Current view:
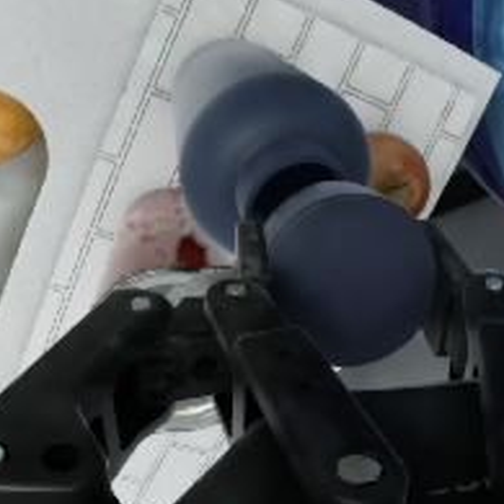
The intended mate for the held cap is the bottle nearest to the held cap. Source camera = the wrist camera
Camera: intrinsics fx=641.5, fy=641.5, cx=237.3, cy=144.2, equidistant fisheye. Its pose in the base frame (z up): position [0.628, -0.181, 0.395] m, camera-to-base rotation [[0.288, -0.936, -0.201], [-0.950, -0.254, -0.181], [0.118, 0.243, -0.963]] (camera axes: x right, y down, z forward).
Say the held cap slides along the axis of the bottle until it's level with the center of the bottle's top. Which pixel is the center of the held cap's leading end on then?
[316, 229]

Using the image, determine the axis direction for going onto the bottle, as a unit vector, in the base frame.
[0.00, 0.00, -1.00]

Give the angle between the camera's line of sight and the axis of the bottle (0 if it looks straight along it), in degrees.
24

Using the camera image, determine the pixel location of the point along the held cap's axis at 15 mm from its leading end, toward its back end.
[342, 270]

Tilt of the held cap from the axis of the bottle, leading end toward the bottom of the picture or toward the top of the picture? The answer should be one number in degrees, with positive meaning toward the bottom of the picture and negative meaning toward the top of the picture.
+11

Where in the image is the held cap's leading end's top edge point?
[335, 180]

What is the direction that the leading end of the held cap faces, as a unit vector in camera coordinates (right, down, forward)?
[-0.01, -0.05, 1.00]

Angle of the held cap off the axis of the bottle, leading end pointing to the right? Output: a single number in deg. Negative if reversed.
+6

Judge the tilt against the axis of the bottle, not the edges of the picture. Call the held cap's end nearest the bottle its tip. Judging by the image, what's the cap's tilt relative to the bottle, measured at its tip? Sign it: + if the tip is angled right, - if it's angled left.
6°

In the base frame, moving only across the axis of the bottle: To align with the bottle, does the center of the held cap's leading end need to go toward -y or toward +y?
+y

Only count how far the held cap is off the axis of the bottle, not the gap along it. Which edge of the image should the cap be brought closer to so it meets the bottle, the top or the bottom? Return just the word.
top

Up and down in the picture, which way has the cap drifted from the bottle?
Down

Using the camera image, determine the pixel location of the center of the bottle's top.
[304, 214]

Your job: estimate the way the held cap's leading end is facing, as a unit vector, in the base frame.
[-0.16, -0.16, -0.97]

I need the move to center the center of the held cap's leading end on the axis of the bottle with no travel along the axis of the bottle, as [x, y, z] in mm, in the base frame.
[3.7, 5.1, 0.0]

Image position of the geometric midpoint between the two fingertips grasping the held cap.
[333, 249]

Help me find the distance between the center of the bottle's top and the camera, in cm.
19.3 cm

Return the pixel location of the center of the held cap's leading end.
[333, 257]

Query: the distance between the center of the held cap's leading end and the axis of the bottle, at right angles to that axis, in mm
6.3
